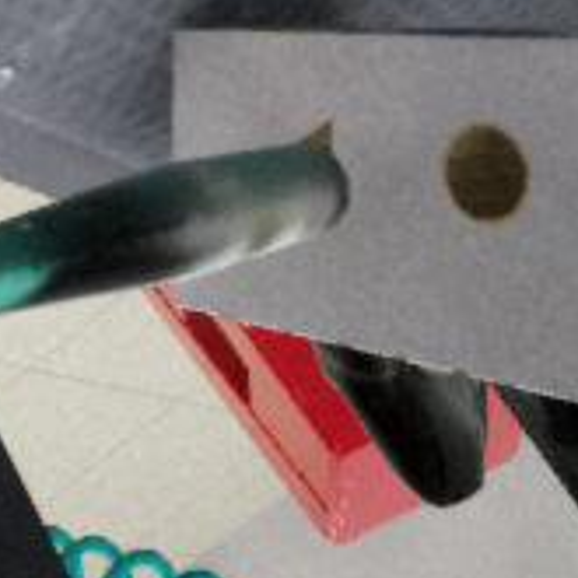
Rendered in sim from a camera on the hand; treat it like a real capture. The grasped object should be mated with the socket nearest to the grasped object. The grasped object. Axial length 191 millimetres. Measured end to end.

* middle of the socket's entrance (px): (484, 173)
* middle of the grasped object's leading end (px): (306, 189)
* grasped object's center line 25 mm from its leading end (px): (199, 214)
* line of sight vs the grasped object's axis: 27 deg
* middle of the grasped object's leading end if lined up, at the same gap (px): (304, 190)
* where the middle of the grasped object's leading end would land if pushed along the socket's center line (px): (486, 172)
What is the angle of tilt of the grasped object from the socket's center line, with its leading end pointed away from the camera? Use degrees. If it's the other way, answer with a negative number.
+18
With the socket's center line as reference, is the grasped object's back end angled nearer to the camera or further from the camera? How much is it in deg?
18 deg nearer
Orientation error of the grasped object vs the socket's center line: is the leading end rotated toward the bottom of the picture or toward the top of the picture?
up
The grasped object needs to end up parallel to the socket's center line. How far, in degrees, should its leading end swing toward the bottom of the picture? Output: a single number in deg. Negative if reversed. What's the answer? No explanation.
+4
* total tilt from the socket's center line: 18 deg
